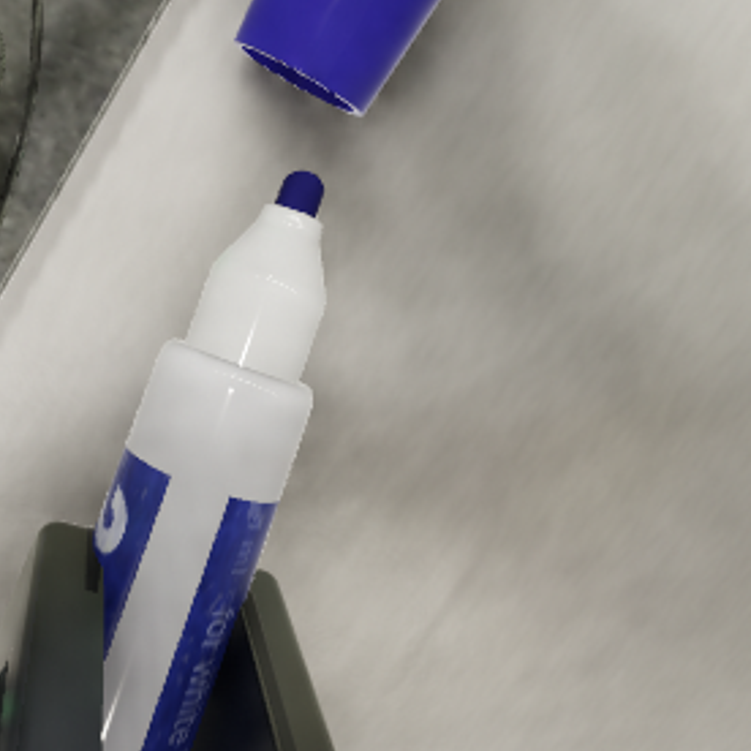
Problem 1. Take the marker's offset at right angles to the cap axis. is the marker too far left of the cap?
no
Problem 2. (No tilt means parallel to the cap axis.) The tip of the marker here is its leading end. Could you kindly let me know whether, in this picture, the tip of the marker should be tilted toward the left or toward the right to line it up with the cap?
The tip should be tilted toward the right.
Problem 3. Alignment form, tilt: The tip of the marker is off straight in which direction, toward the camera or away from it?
The tip is off straight by 13° away from the camera.
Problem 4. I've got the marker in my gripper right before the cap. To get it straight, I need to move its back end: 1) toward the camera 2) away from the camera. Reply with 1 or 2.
2
